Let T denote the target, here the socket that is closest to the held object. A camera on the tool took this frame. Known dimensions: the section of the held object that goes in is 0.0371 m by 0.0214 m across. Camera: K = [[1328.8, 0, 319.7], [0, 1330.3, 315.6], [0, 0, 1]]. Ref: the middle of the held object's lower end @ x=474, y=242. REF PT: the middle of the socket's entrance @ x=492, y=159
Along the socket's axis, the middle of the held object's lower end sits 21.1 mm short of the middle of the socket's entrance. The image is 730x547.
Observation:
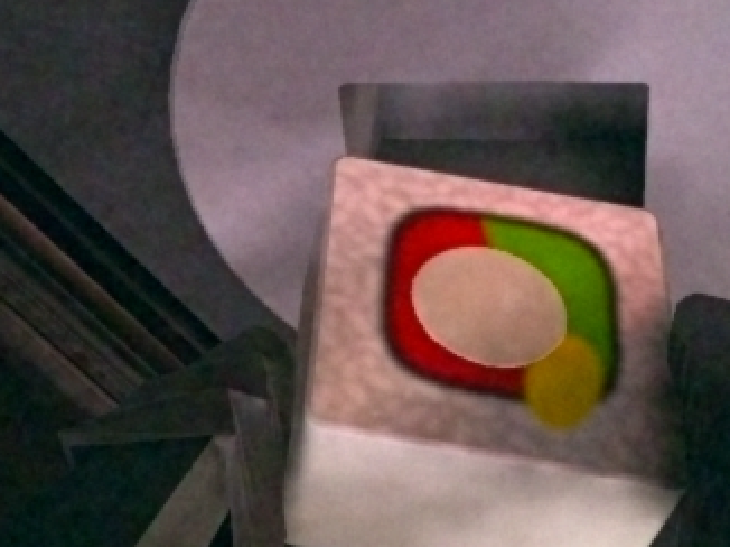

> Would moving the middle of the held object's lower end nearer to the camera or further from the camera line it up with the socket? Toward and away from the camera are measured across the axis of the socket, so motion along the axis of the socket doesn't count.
Further
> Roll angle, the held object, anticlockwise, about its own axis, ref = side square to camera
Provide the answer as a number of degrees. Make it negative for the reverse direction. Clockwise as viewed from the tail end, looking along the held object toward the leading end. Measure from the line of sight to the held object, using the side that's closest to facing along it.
-12.8
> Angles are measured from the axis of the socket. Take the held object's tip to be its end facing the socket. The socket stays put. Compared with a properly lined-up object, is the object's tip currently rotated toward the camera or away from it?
The tip is rotated 8.2° toward the camera.
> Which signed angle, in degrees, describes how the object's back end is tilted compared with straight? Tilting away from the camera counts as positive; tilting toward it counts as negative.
+8.2°
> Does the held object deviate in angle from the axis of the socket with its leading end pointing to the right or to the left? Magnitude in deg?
Left, 6.5°
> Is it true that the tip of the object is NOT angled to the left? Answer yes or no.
no
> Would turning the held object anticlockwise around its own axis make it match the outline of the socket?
Yes
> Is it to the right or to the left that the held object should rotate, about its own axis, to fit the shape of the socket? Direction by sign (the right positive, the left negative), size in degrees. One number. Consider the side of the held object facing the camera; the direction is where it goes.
-16.9
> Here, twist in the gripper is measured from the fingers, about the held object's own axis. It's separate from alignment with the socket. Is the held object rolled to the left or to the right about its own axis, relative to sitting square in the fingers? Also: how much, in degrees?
Right, 14.1°
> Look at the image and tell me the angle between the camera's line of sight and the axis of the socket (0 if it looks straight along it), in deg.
33.6°
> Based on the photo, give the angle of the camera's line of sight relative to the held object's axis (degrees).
45.8°
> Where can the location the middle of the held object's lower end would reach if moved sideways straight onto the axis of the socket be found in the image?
x=473, y=259
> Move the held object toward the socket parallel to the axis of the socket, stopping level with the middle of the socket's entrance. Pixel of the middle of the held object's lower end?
x=493, y=143
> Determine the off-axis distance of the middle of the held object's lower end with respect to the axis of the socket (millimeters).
2 mm
